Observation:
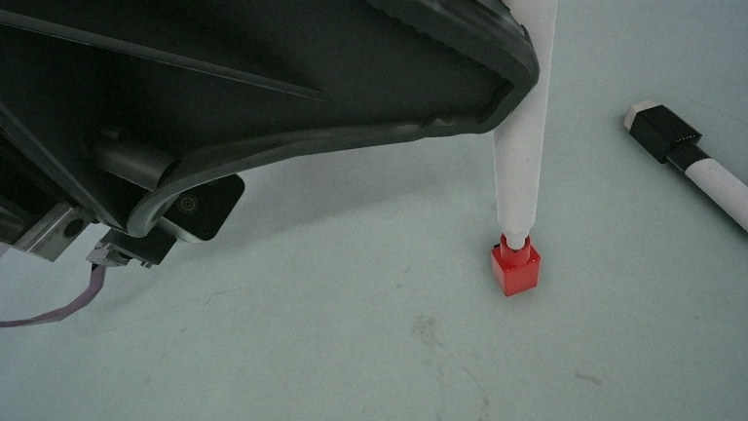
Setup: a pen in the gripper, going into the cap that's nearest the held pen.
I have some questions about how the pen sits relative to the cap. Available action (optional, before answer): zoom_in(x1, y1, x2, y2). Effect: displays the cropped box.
zoom_in(450, 200, 560, 310)
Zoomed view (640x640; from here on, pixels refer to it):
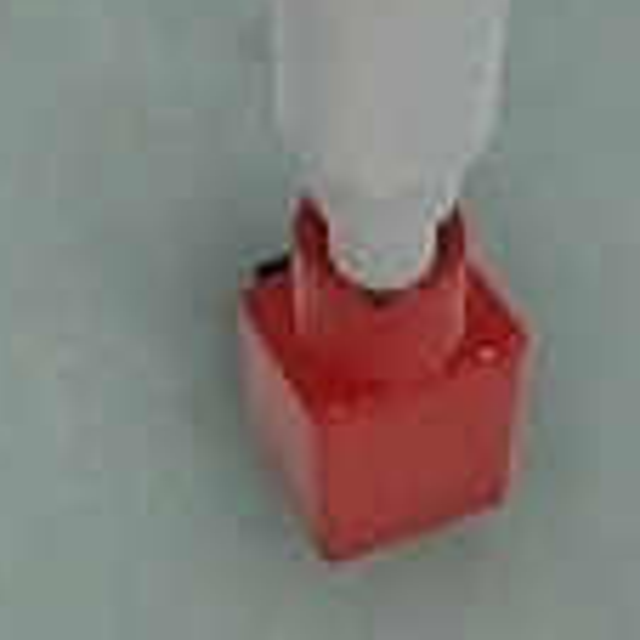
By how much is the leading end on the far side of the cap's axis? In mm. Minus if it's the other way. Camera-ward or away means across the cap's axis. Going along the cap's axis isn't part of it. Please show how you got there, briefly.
Leading end at (380, 298), cap at (378, 230)
Gap along the axis ≈ 2.5 mm
Pushed straight in, it lands at (380, 320)
Its miss has a component of 89.7 px to the near side
Scale that way ≈ 15.1 px/mm
Offset = 89.7 / 15.1 = 5.9 mm
Final answer: -5.9
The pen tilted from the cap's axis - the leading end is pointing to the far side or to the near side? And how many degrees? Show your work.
Leading end at (380, 298)
20 mm back along its center line: (383, 90)
If it were straight, that would be at (381, 85)
The difference has a component of 4.7 px to the near side
At about 17.28 px/mm, that's 4.7 / 17.28 = 0.3 mm
Its top leans asin(0.3 / 20) = 1° that way, so its leading end points to the far side
Final answer: 1 degree to the far side
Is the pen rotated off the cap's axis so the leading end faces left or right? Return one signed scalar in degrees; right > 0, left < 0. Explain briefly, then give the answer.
Leading end at (380, 298)
20 mm back along its center line: (383, 90)
If it were straight, that would be at (381, 85)
The difference has a component of 2.5 px right
At about 23.88 px/mm, that's 2.5 / 23.88 = 0.1 mm
Its top leans asin(0.1 / 20) = 0° that way
Final answer: 0
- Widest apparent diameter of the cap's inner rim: 142 px
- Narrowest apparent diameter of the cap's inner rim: 108 px
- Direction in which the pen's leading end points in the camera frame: [0.35, 0.59, 0.73]
